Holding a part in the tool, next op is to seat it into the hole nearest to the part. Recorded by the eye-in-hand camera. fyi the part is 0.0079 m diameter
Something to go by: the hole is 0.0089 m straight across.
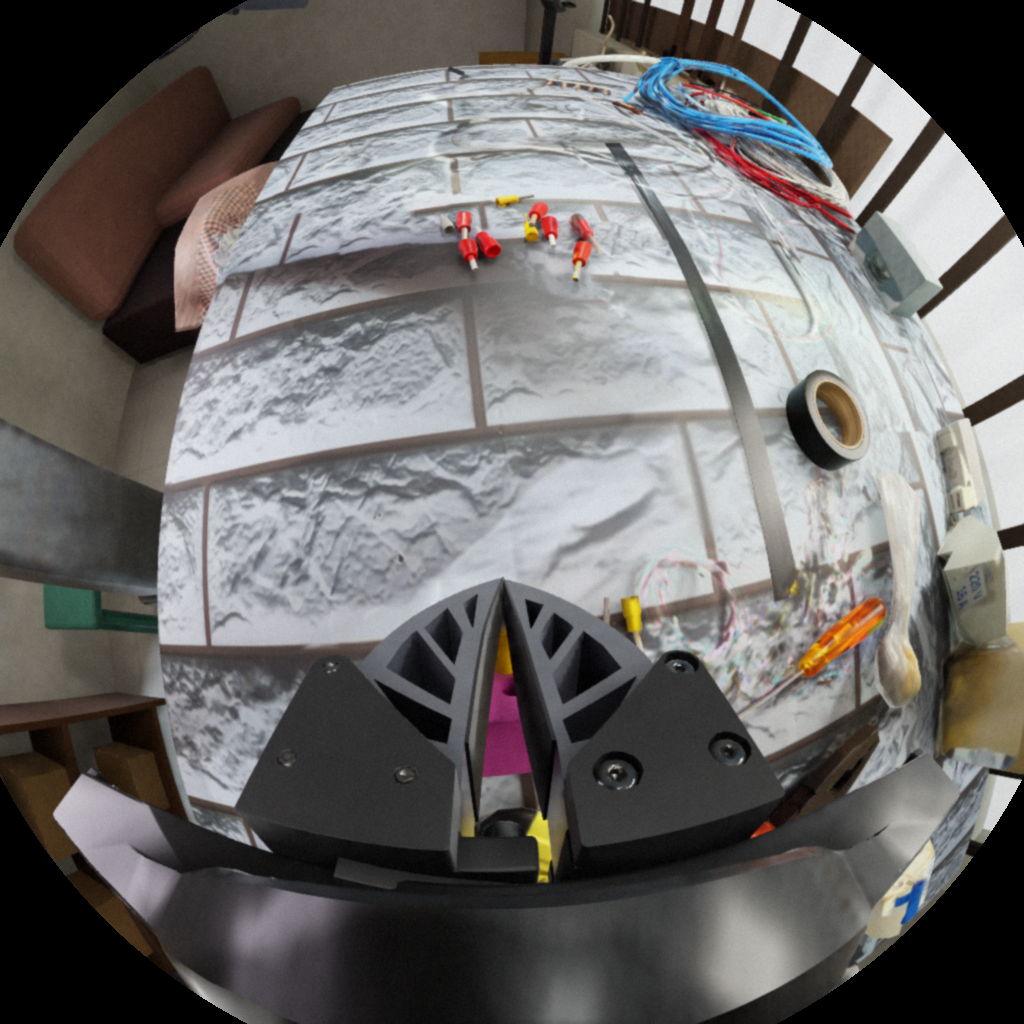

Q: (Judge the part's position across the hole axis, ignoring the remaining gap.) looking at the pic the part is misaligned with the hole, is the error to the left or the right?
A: to the left
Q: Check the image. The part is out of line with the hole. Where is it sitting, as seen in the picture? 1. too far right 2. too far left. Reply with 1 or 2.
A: 2
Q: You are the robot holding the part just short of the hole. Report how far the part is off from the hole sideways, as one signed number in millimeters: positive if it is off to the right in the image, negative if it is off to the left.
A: -2.1 mm
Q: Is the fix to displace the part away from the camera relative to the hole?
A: No
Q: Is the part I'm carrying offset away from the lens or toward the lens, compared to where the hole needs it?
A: It's offset away from the lens.
